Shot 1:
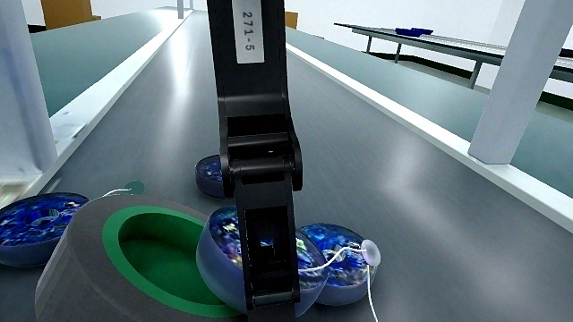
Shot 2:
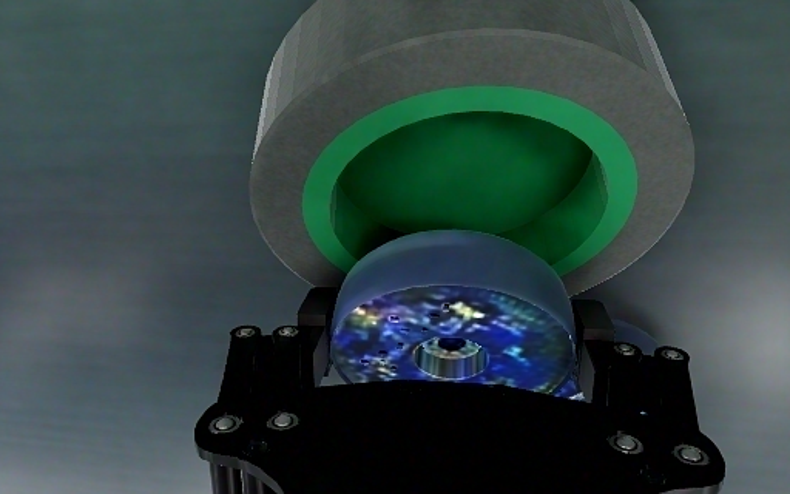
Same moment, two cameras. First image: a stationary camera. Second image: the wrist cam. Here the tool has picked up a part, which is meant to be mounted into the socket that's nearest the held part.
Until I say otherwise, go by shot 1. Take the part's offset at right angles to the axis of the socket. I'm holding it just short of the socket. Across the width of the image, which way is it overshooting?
To the right.
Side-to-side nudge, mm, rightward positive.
-33 mm
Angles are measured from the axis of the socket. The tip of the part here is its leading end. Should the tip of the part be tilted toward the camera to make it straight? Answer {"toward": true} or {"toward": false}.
{"toward": true}
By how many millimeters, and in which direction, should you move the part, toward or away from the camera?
7 mm toward the camera
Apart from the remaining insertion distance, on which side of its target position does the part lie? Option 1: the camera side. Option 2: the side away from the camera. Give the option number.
2
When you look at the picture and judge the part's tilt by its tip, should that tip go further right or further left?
The tip should go further left.
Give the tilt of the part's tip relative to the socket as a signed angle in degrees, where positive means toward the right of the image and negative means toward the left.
+5°
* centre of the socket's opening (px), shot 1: (189, 252)
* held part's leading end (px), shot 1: (254, 273)
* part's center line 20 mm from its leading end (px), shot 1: (270, 241)
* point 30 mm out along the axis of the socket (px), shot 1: (219, 201)
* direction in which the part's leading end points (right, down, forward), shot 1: [-0.43, 0.87, 0.23]
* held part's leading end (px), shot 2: (452, 301)
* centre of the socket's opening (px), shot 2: (466, 215)
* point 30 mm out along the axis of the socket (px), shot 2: (477, 323)
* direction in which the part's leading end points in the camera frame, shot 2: [0.08, -0.73, 0.68]
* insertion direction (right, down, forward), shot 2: [-0.01, -0.81, 0.59]
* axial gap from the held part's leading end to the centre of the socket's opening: 4 mm
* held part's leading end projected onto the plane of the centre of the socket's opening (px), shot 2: (451, 288)
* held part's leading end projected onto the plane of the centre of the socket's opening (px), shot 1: (249, 280)
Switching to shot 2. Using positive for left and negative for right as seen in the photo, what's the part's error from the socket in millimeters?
+6 mm
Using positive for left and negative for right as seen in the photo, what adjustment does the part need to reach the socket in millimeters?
-6 mm
